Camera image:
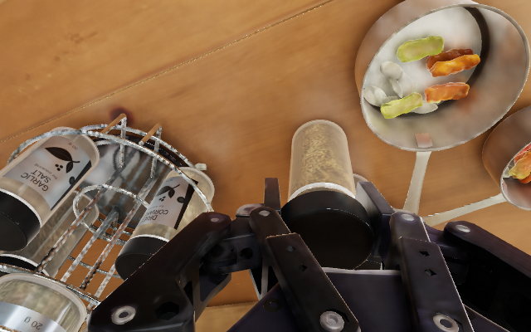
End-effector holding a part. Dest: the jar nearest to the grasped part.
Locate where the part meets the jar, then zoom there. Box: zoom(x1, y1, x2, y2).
zoom(170, 70, 430, 330)
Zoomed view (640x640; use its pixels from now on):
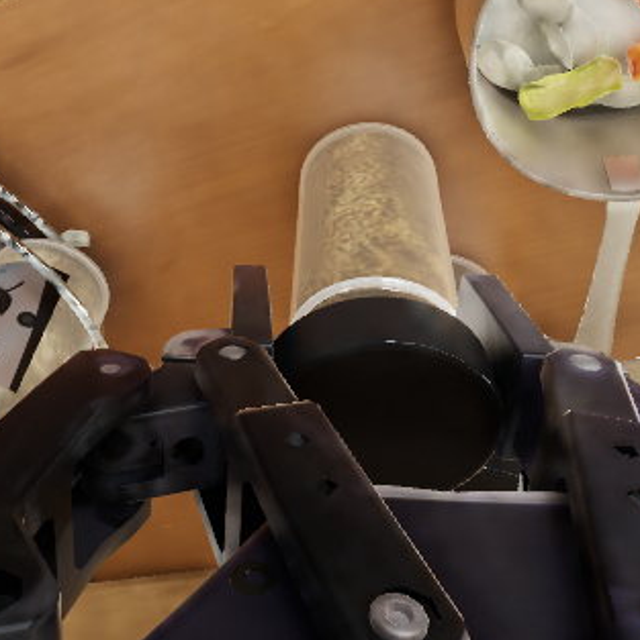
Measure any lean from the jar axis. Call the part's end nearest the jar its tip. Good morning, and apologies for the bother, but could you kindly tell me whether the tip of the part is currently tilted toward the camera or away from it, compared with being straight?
Away
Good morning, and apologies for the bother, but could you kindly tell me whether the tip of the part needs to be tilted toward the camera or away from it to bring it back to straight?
Toward
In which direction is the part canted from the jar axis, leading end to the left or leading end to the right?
left
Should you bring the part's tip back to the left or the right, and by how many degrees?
The right, 4°
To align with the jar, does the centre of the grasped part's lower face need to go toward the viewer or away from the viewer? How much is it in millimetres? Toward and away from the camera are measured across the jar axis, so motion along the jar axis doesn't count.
23 mm away
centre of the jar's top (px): (375, 349)
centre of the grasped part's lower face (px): (372, 384)
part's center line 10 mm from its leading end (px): (377, 423)
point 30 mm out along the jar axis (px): (380, 449)
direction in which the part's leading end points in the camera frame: [0.04, -0.56, 0.82]
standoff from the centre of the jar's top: 32 mm
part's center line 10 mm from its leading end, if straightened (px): (373, 425)
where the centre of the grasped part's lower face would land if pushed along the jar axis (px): (367, 278)
